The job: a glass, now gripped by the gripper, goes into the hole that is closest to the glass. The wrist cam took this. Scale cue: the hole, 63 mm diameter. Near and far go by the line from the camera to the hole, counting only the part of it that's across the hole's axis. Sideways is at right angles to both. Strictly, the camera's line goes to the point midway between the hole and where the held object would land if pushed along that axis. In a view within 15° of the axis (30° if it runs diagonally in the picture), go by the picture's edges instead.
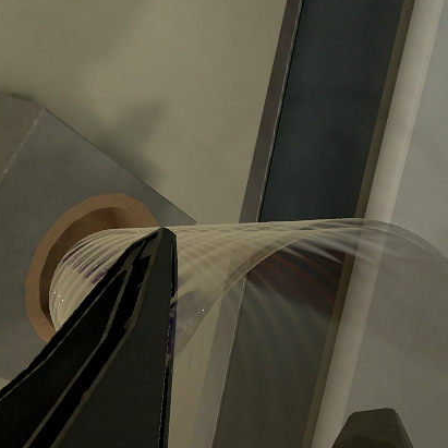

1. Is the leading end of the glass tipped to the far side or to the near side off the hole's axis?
Far side
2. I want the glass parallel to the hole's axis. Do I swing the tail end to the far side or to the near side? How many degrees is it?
25° to the far side
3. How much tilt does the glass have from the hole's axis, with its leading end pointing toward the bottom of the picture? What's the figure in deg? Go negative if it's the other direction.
0
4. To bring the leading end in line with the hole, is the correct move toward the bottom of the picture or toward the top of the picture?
Up
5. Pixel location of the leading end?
(113, 293)
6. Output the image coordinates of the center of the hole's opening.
(99, 272)
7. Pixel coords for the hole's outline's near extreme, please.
(54, 242)
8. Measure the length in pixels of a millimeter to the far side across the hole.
1.6
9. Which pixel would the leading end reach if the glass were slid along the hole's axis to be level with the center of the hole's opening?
(94, 281)
